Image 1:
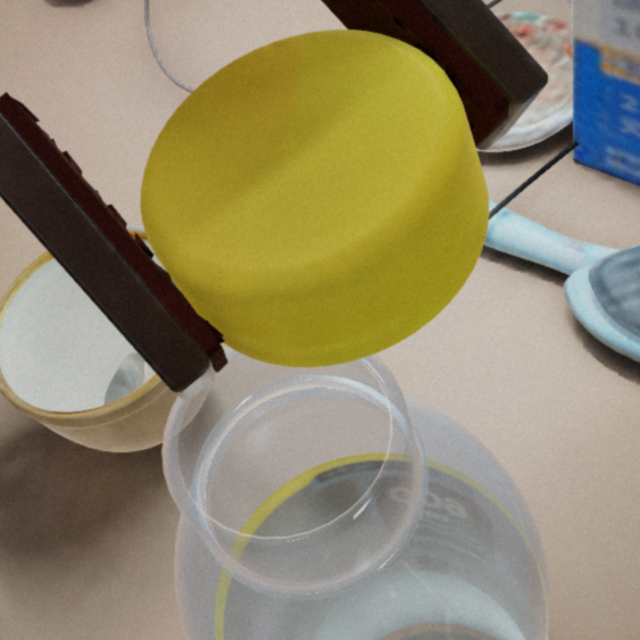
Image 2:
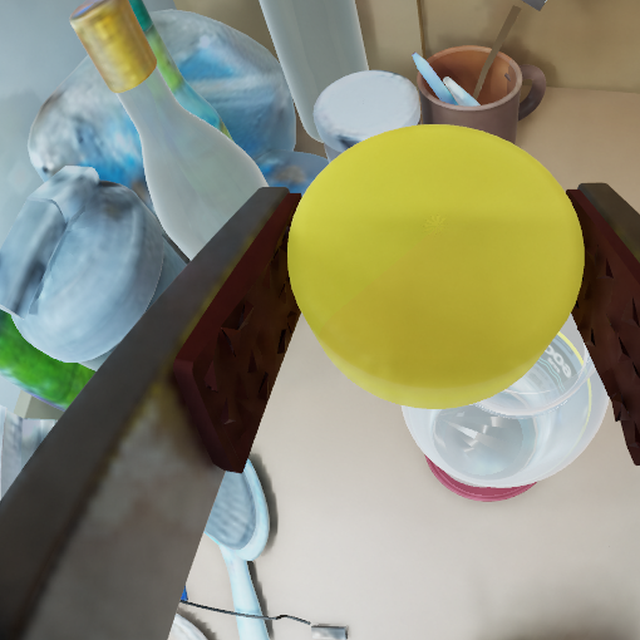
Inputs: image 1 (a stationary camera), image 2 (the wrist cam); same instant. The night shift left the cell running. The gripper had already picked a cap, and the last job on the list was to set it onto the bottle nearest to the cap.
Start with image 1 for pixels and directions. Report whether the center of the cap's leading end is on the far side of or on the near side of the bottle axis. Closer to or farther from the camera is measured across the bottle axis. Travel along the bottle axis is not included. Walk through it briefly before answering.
Image 1: bottom at (329, 231), bottle at (280, 432)
Image 2: bottom at (434, 283), bottle at (529, 318)
Let g be the gap along the axis, d the offset away from image 1's camera, and s the offset to the right in image 1
s ≈ 16.8 mm
In image 1 it looks 19.7 mm out along the axis: 0.51 g + 0.86 d - 0.1 s = 19.7
In image 2 it looks 0.5 mm out along the axis: 0.39 g - 0.92 d - 0.09 s = 0.5
Solving: g = 26.6 mm, d = 9.1 mm
=> far side
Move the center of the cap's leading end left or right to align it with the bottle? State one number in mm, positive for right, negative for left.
-16.8
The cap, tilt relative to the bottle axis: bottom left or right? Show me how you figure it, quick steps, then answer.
Bottom at (329, 231)
10 mm back along its center line: (306, 183)
If it were straight, that would be at (313, 180)
The difference has a component of 7.1 px left
At about 8.33 px/mm, that's 7.1 / 8.33 = 0.9 mm
Its back end leans asin(0.9 / 10) = 5° that way, so its bottom points right
=> right
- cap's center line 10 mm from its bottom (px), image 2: (435, 254)
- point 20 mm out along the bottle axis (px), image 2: (542, 277)
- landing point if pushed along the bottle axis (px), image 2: (442, 338)
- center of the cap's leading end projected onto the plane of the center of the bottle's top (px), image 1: (365, 340)
